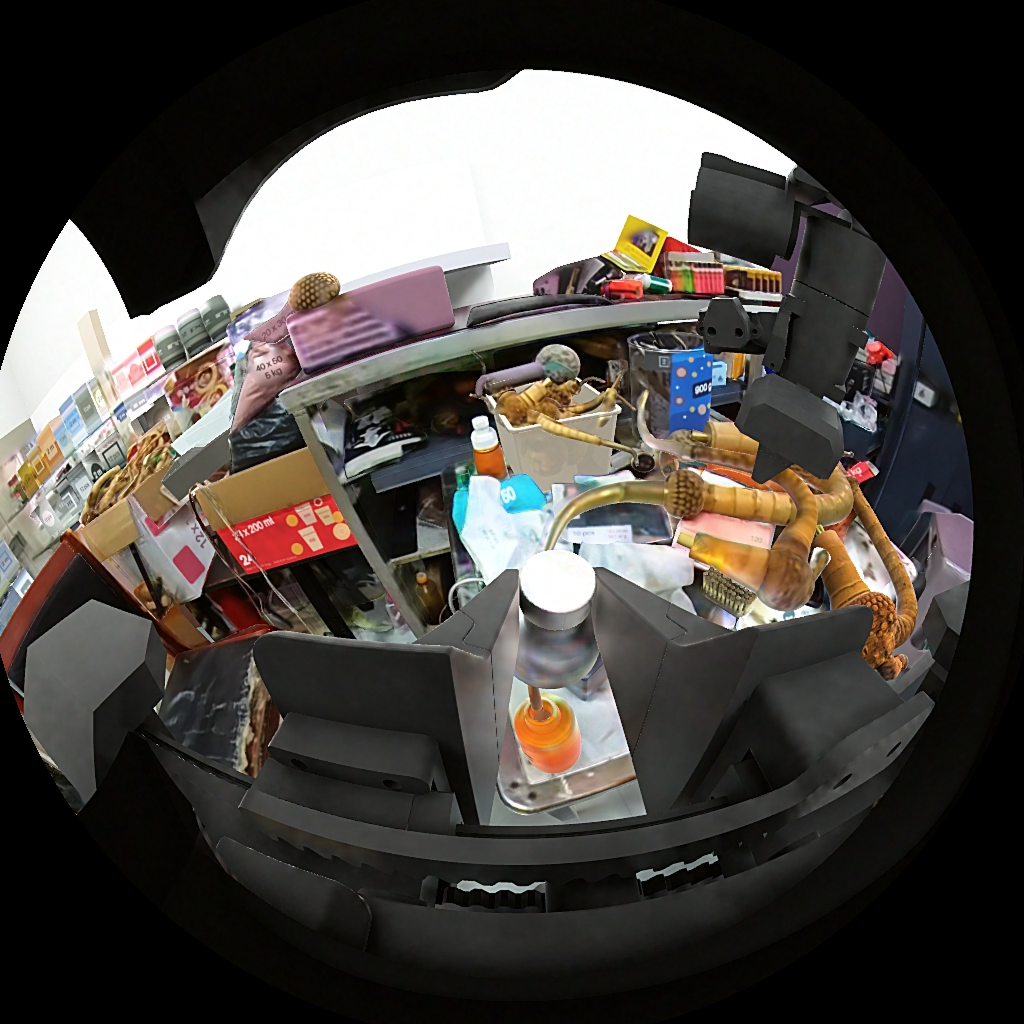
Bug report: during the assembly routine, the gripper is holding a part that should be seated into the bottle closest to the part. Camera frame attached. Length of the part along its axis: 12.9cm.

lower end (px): (536, 706)
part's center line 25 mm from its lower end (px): (538, 693)
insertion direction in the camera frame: [0.18, 0.78, 0.60]
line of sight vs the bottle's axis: 22°
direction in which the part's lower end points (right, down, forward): [0.02, 0.73, 0.68]
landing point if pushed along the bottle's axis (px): (539, 714)
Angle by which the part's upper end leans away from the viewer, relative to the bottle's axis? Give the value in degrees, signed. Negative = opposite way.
-8
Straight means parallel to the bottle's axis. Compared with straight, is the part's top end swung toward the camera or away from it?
The top end is swung toward the camera.
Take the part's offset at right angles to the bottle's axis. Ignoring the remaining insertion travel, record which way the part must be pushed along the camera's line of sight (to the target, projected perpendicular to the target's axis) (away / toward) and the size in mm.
Away, 3 mm
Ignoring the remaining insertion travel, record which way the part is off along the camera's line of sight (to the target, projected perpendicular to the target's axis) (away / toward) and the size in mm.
Toward, 3 mm
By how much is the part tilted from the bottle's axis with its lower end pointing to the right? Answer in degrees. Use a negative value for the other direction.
-7
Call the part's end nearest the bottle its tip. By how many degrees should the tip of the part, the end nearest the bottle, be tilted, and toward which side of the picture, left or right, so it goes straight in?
7° to the right
